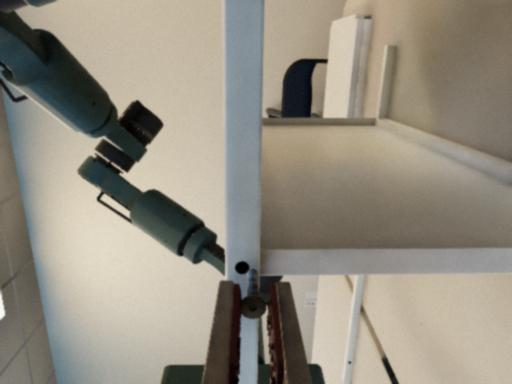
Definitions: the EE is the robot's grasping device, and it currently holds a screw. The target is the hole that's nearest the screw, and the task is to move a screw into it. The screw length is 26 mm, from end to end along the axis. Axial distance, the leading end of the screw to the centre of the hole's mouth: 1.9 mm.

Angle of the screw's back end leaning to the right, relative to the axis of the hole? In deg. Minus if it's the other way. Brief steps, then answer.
Leading end at (252, 272)
20 mm back along its center line: (252, 299)
If it were straight, that would be at (253, 297)
The difference has a component of 0.6 px to the left
At about 2.55 px/mm, that's 0.6 / 2.55 = 0.2 mm
Its back end leans asin(0.2 / 20) = 1° that way, so its leading end points to the right
So: -1
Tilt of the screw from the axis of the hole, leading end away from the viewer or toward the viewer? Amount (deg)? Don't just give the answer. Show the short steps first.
Leading end at (252, 272)
20 mm back along its center line: (252, 299)
If it were straight, that would be at (253, 297)
The difference has a component of 1.1 px away from the viewer
At about 2.23 px/mm, that's 1.1 / 2.23 = 0.5 mm
Its back end leans asin(0.5 / 20) = 1° that way, so its leading end points toward the viewer
So: toward, 1 deg
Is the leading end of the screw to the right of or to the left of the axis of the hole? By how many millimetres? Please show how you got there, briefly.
Leading end at (252, 272), hole at (242, 267)
Gap along the axis ≈ 1.9 mm
Pushed straight in, it lands at (252, 270)
Its miss has a component of 10.0 px to the right
Scale that way ≈ 2.26 px/mm
Offset = 10.0 / 2.26 = 4.4 mm
So: right, 4.4 mm
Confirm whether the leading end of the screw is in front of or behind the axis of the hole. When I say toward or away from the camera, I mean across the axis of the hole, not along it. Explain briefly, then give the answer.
Leading end at (252, 272), hole at (242, 267)
Gap along the axis ≈ 1.9 mm
Pushed straight in, it lands at (252, 270)
Its miss has a component of 3.3 px away from the viewer
Scale that way ≈ 2.02 px/mm
Offset = 3.3 / 2.02 = 1.6 mm
So: behind
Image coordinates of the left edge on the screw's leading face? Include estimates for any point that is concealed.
(246, 272)
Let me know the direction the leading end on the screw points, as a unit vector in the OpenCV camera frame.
[-0.02, -0.32, 0.95]
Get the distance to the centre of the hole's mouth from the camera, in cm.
17.9 cm
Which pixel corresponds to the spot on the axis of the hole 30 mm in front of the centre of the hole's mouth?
(241, 306)
